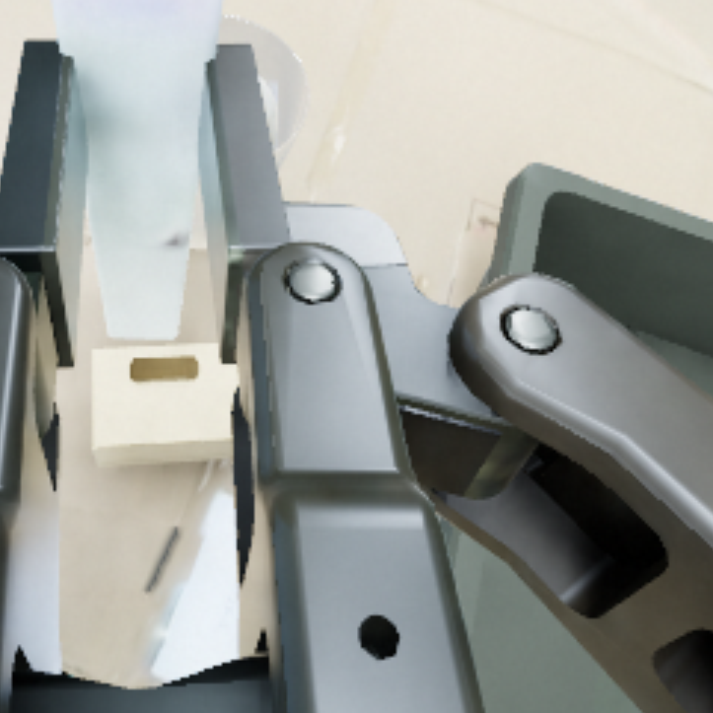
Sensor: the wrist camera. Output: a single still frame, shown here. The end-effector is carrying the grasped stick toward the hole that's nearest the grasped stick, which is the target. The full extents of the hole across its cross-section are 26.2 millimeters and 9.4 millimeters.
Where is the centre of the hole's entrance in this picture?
(164, 369)
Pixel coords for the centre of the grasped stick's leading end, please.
(142, 332)
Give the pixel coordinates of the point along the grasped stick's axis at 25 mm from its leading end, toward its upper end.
(143, 306)
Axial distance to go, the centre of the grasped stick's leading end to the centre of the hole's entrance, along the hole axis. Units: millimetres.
Hard to tell from nearly end-on: roughly 45 to 74 mm. A side view would settle it.
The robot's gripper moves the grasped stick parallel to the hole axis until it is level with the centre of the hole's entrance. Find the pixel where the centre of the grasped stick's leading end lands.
(139, 379)
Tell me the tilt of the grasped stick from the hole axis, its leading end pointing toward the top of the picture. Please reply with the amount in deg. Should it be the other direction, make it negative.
1
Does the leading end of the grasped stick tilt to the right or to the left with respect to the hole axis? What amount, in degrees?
1° right
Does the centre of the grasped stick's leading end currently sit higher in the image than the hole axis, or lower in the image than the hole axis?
lower
